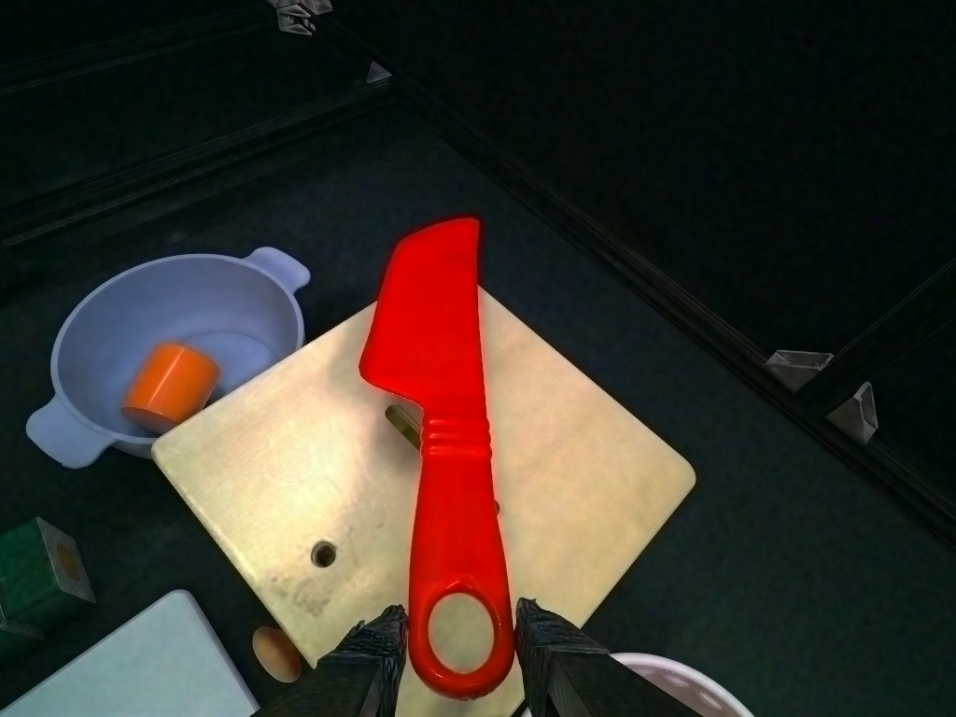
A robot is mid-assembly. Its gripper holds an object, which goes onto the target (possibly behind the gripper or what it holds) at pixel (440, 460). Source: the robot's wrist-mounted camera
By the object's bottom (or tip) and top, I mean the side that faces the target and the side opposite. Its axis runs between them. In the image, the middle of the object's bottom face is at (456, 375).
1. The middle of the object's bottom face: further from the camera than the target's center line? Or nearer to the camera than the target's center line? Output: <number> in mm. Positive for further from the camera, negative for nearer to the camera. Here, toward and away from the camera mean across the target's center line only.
+19
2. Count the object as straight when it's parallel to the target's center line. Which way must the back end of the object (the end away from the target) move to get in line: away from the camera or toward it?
Toward it
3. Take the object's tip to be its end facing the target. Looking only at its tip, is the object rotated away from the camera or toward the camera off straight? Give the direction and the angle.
Toward the camera, 11°
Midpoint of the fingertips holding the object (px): (460, 615)
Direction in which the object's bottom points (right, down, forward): [-0.13, 0.71, 0.70]
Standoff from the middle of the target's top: 32 mm
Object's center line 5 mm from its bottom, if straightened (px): (458, 367)
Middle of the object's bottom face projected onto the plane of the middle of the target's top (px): (448, 416)
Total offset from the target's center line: 19 mm
